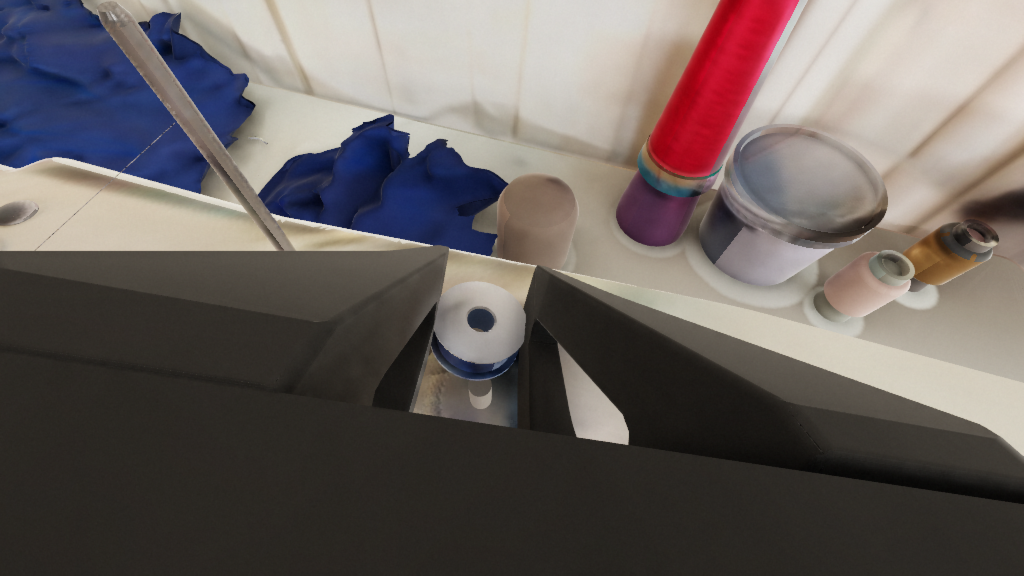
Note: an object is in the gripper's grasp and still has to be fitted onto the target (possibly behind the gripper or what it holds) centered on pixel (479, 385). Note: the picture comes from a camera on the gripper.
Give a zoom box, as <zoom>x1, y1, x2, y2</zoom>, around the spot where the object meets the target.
<zoom>400, 260, 570, 430</zoom>
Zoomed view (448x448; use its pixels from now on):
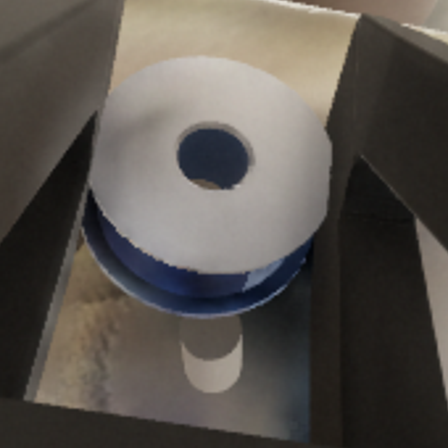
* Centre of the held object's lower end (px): (198, 208)
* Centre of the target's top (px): (210, 329)
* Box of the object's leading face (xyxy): [78, 110, 311, 318]
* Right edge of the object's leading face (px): (311, 209)
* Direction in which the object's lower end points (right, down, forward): [-0.22, 0.59, 0.78]
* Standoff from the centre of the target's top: 5.7 mm
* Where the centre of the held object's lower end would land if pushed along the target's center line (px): (199, 231)
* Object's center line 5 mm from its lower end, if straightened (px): (196, 186)
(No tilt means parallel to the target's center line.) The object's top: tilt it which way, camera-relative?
Toward the camera.
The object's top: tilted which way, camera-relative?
Away from the camera.
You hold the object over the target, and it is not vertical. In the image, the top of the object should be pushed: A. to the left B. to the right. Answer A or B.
A
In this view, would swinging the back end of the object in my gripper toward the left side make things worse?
No
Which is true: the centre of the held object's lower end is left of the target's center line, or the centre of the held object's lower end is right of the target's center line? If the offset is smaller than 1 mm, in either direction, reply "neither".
neither
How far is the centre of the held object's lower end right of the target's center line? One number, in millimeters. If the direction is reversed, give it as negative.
-0.3
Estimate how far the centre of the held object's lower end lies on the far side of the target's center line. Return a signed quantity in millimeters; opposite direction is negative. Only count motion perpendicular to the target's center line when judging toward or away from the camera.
9.4
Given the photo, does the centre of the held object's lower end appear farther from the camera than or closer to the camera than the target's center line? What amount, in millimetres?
Farther, 9.4 mm
